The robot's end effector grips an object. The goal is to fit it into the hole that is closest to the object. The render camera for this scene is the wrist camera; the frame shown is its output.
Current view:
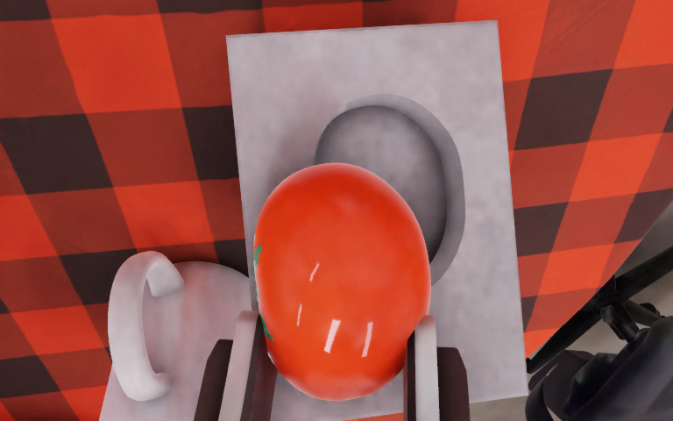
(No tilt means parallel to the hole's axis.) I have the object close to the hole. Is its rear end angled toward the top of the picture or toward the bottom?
Bottom
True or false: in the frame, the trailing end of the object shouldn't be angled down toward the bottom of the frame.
True
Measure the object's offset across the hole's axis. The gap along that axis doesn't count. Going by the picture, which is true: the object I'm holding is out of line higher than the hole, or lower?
lower
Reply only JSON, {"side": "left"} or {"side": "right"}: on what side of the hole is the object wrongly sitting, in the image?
{"side": "left"}
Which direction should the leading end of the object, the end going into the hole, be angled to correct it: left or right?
left
